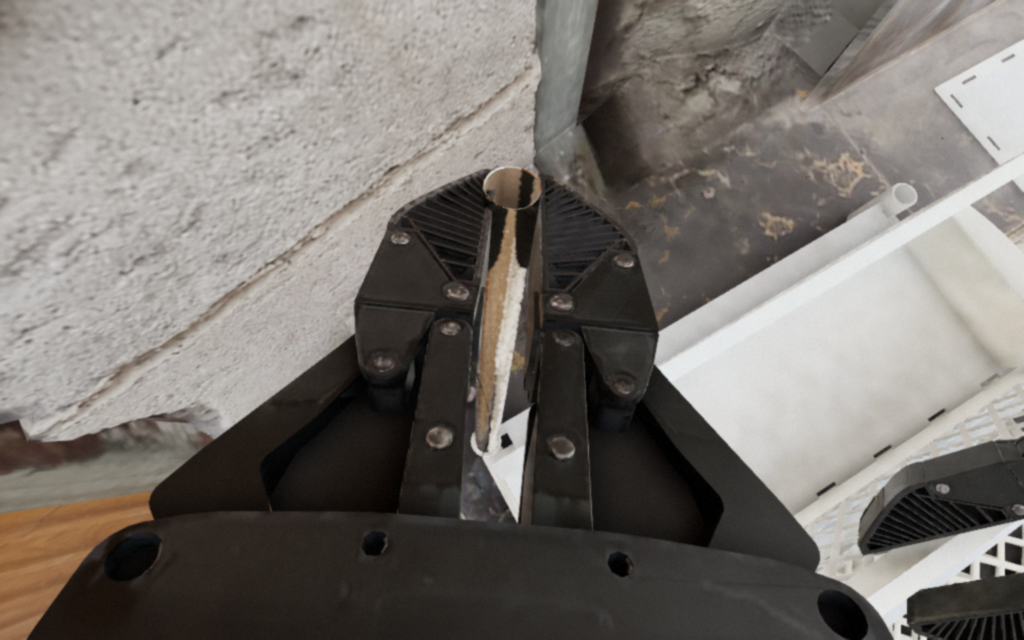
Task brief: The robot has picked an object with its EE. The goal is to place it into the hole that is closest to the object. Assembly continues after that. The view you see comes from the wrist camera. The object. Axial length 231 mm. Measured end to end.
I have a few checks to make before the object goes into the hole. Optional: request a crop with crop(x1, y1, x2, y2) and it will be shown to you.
crop(430, 400, 530, 500)
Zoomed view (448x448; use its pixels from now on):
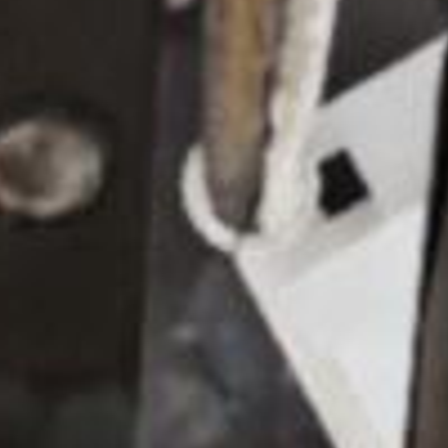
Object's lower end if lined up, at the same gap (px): (250, 184)
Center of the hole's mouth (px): (251, 184)
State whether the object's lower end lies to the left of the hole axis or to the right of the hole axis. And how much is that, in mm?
0 mm
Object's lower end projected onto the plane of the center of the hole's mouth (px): (251, 181)
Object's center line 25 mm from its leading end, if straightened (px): (248, 179)
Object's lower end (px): (251, 181)
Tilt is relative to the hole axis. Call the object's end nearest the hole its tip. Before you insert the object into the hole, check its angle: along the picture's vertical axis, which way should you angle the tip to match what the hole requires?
Up
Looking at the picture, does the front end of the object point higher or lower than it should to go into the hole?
lower
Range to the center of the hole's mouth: 34.6 cm
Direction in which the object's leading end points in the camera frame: [-0.07, 0.50, 0.87]
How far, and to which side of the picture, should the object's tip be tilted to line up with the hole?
2° to the right
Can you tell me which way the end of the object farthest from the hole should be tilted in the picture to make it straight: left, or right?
Left
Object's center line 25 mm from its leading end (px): (257, 128)
